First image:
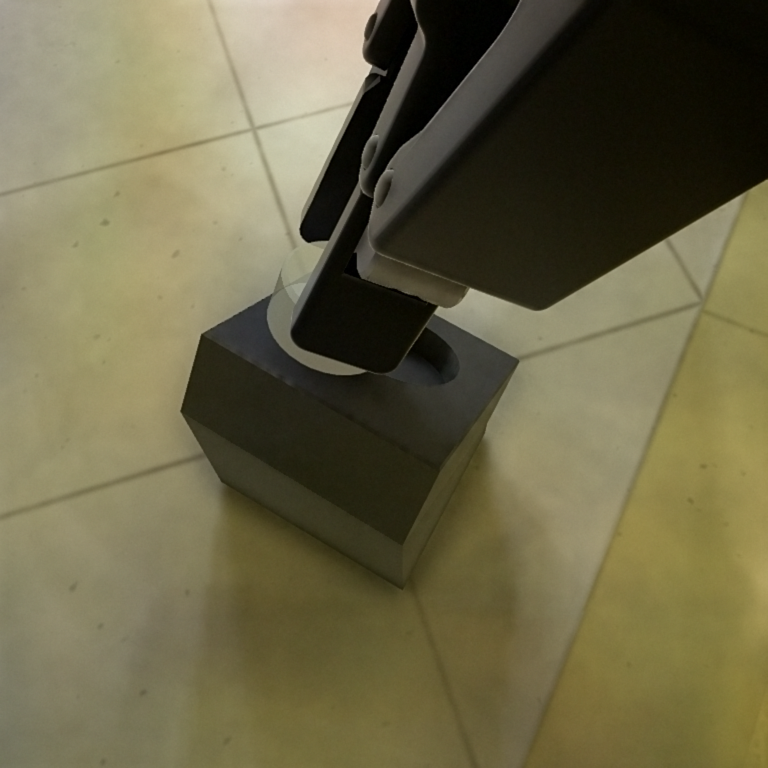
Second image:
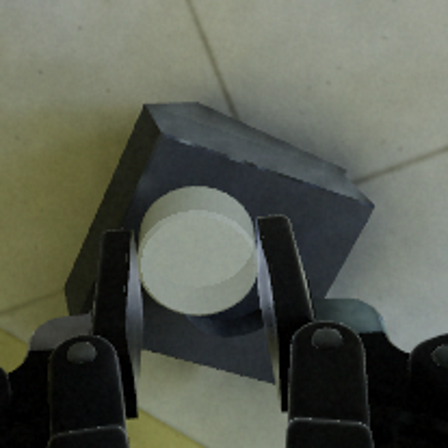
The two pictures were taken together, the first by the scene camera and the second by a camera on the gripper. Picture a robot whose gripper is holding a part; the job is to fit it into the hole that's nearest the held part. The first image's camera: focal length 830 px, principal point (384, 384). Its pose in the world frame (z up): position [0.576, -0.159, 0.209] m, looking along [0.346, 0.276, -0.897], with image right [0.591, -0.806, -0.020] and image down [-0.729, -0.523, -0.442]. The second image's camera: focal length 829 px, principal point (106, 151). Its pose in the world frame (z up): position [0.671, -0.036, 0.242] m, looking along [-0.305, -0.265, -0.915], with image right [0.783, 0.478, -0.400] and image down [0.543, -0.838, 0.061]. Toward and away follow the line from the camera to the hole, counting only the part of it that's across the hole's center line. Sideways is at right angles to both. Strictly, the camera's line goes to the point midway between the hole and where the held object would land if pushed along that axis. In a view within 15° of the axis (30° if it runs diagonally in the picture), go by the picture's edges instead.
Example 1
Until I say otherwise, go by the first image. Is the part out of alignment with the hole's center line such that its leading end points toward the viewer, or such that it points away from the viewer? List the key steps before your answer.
Leading end at (328, 326)
10 mm back along its center line: (343, 293)
If it were straight, that would be at (343, 286)
The difference has a component of 4.9 px toward the viewer
At about 2.15 px/mm, that's 4.9 / 2.15 = 2.3 mm
Its tail end leans asin(2.3 / 10) = 13° that way, so its leading end points away from the viewer
So: away
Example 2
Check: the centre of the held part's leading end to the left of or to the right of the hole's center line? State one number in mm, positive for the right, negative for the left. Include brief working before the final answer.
Leading end at (328, 326), hole at (400, 345)
Gap along the axis ≈ 6.1 mm
Pushed straight in, it lands at (320, 349)
Its miss has a component of 72.4 px to the left
Scale that way ≈ 4.45 px/mm
Offset = 72.4 / 4.45 = 16.3 mm
So: -16.3
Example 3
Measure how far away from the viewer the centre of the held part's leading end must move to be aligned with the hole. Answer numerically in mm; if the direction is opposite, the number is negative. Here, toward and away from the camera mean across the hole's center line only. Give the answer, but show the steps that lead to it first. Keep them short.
The first image: leading end at (328, 326), hole at (400, 345)
The second image: leading end at (196, 238), hole at (237, 286)
Let g be the gap along the axis, d the offset away from the first image's camera, and s the offset to the right in the first image
s ≈ -16.3 mm
In the first image it looks -2.2 mm out along the axis: 0.88 g + 0.47 d + 0.02 s = -2.2
In the second image it looks -2.9 mm across the axis (right is positive): 0.81 d - 0.58 s = -2.9
Solving: g = 6.0 mm, d = -15.3 mm
So: 15.3
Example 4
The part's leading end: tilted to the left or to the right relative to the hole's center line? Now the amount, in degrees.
3° left
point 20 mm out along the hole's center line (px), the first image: (431, 272)
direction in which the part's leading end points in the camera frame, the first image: [-0.33, 0.64, 0.69]
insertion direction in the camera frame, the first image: [-0.34, 0.79, 0.52]
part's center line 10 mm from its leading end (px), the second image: (197, 259)
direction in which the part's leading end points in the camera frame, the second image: [0.09, -0.39, 0.92]
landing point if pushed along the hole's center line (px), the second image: (190, 226)
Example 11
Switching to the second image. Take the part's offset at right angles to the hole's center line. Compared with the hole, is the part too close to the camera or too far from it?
Too close
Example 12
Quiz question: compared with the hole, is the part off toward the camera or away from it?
Toward it
